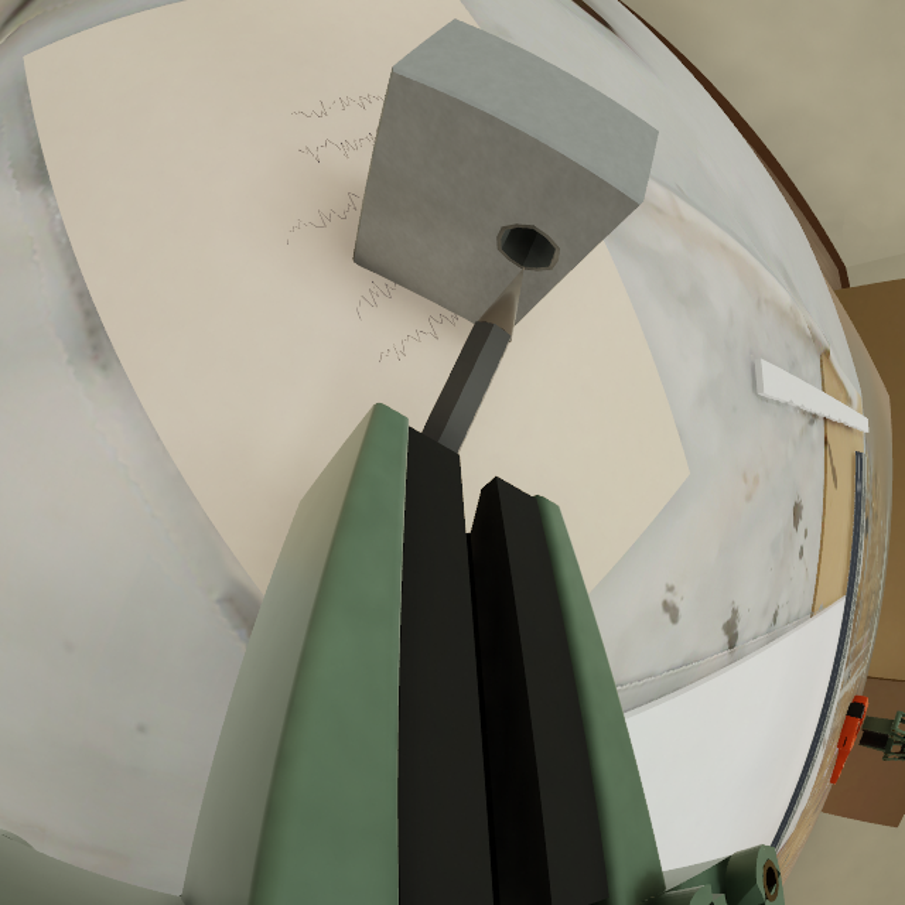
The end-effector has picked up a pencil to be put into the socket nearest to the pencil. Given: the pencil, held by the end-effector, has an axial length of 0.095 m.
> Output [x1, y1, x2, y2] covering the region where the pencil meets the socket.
[410, 180, 650, 420]
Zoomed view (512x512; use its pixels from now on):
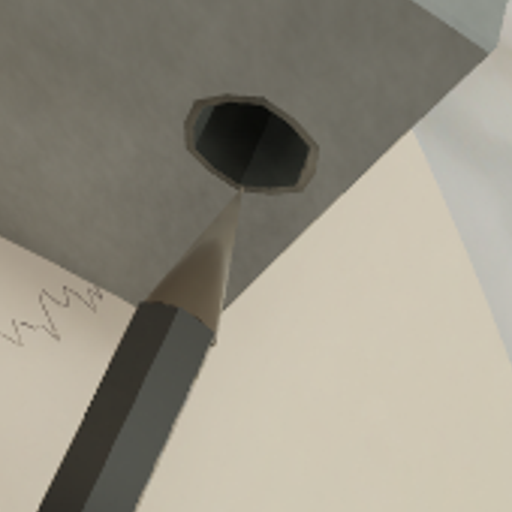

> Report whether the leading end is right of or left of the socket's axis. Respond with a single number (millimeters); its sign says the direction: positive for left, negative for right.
-0.8

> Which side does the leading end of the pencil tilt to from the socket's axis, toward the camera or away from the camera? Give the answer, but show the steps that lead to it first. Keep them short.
If it were straight, the pencil would be seen about 51° from end-on
It's seen about 55° from end-on
Its tail end leans 55 - 51 = 4° away from the camera, so its leading end points toward the camera
Answer: toward

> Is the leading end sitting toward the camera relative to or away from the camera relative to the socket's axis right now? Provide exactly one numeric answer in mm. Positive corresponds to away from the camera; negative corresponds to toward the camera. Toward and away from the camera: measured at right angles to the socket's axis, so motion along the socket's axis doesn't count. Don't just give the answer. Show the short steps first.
Leading end at x=243, y=185, socket at x=250, y=146
Gap along the axis ≈ 3.0 mm
Pushed straight in, it lands at x=254, y=161
Its miss has a component of 12.3 px away from the camera
Scale that way ≈ 7.54 px/mm
Offset = 12.3 / 7.54 = 1.6 mm
Answer: 1.6
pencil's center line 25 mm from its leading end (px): x=123, y=436
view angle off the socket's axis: 48°
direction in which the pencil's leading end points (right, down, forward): [0.41, -0.89, 0.18]
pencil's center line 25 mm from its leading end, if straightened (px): x=134, y=431
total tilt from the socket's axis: 5°
